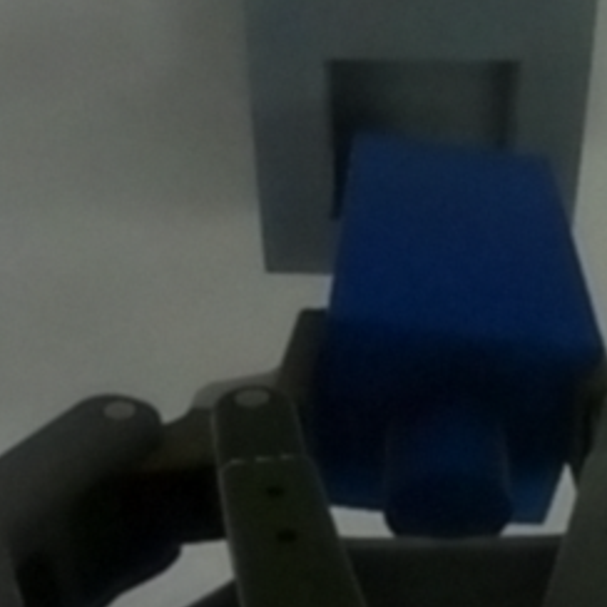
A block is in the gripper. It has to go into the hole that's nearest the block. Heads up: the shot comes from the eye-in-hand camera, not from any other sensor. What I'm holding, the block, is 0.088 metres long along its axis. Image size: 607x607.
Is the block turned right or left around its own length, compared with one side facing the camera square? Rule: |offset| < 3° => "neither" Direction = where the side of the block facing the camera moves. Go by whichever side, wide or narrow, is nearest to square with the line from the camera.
Right

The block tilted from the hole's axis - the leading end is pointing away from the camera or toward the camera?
Away

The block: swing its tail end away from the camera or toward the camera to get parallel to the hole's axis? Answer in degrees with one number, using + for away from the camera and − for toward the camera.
6

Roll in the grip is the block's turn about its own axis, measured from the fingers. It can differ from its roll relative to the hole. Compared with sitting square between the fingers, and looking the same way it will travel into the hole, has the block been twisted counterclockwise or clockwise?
clockwise

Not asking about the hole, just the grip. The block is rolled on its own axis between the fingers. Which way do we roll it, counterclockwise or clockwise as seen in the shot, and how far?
Counterclockwise, 9°

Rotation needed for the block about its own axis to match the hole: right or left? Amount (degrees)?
Left, 8°

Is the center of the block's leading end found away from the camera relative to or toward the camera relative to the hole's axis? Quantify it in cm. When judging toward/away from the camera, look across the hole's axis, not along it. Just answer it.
Toward, 0.02 cm

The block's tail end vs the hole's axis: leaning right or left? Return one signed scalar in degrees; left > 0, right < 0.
1
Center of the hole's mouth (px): x=421, y=145
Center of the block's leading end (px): x=438, y=229
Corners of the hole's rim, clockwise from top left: x=323, y=58, x=521, y=60, x=509, y=221, x=329, y=220
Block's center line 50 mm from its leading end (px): x=442, y=363
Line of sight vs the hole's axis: 31°
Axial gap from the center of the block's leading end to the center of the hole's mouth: 3.91 cm
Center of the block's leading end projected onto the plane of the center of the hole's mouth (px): x=433, y=143
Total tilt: 6°
